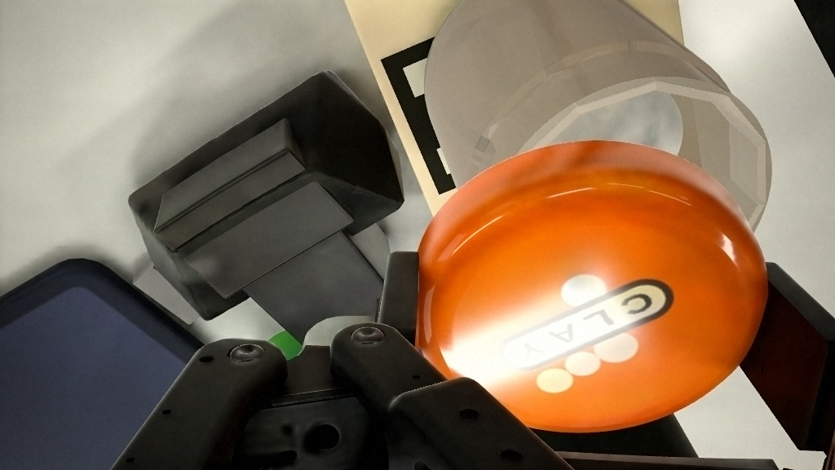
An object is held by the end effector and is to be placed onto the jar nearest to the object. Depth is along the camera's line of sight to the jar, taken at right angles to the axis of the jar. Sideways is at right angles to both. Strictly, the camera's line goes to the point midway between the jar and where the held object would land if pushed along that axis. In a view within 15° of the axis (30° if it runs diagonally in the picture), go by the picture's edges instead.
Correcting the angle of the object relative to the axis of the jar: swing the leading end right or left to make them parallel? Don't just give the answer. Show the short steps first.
Leading end at [578, 281]
10 mm back along its center line: [584, 313]
If it were straight, that would be at [594, 310]
The difference has a component of 9.9 px left
At about 4.84 px/mm, that's 9.9 / 4.84 = 2.0 mm
Its rear end leans asin(2.0 / 10) = 12° that way, so its leading end points right
Answer: left

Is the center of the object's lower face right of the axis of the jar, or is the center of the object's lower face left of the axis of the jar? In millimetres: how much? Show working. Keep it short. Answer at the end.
Leading end at [578, 281], jar at [632, 216]
Gap along the axis ≈ 12.3 mm
Pushed straight on, it lands at [561, 250]
Its miss has a component of 77.7 px left
Scale that way ≈ 4.42 px/mm
Offset = 77.7 / 4.42 = 17.6 mm
Answer: 17.6 mm left

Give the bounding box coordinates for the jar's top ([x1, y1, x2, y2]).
[496, 85, 767, 323]

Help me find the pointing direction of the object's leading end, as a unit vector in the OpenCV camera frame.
[0.05, -0.61, 0.79]

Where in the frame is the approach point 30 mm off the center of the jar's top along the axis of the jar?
[691, 297]
